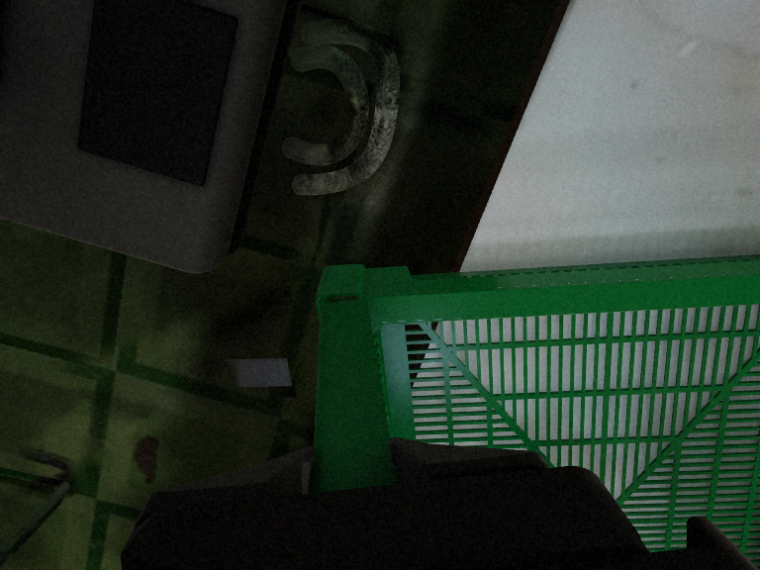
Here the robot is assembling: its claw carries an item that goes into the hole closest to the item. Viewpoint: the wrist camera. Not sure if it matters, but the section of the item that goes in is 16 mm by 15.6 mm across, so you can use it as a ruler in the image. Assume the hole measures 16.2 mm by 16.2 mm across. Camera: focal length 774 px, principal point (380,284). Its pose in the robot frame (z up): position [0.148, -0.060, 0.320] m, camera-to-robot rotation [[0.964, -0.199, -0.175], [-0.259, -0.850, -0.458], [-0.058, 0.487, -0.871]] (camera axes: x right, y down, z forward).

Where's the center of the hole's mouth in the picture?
(340,313)
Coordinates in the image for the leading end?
(344,318)
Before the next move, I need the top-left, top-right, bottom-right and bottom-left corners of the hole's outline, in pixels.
(318,297), (357,295), (361,328), (323,331)
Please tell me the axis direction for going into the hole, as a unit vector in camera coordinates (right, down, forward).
[0.06, -0.49, 0.87]
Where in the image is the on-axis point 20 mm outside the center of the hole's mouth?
(335,340)
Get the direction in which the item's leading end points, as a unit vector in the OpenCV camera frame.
[-0.06, -0.25, 0.97]
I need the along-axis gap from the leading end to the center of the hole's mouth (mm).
4.9 mm
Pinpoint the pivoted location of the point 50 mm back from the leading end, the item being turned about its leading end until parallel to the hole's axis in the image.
(331,392)
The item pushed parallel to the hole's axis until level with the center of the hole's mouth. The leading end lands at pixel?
(346,312)
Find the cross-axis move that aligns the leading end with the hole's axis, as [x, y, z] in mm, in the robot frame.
[-2.5, 0.0, 0.0]
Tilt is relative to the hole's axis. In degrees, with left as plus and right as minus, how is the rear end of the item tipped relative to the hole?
-4°
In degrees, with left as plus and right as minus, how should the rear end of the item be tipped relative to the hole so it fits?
+4°
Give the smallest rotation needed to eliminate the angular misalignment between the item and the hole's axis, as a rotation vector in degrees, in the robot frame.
[12, -10, 0]
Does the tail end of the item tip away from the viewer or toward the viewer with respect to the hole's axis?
toward
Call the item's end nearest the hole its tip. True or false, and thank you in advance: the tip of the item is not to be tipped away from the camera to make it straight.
True
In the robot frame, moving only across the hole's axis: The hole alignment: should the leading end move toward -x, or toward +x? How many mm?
-x, 2.5 mm
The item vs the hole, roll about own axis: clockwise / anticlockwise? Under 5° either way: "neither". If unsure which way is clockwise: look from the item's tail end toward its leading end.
neither
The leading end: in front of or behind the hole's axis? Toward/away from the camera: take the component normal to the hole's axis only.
in front
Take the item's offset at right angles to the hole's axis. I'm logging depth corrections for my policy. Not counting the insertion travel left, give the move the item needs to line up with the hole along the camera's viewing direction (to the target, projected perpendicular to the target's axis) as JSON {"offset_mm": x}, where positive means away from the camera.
{"offset_mm": 1.1}
